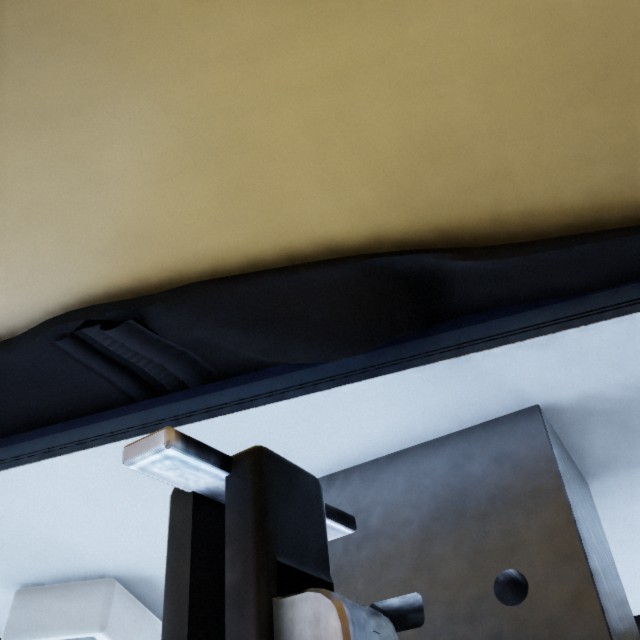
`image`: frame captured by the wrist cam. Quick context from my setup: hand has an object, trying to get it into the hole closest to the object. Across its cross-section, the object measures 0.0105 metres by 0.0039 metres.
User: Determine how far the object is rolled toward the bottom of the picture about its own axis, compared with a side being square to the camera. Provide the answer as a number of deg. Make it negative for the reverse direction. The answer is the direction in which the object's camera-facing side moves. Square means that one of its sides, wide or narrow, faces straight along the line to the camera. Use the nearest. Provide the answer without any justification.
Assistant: -36

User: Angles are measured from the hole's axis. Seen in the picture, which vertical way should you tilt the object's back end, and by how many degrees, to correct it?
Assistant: Up, 7°

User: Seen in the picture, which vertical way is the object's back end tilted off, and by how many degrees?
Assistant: Down, 7°

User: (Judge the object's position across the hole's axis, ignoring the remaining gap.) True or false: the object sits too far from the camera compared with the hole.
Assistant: True

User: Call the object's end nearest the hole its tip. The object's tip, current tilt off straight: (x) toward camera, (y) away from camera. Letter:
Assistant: y

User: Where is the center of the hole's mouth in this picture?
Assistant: (395, 614)

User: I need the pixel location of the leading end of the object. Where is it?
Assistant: (337, 530)

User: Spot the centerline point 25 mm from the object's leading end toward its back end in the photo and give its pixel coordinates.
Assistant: (270, 501)

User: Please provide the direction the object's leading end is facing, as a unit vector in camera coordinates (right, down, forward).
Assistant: [0.54, 0.46, 0.70]

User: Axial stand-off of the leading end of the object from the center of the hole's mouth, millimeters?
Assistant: 30 mm

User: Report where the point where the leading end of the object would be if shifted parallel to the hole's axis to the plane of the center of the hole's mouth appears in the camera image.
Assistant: (397, 574)

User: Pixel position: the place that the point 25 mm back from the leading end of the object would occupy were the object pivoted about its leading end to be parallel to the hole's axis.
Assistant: (273, 483)
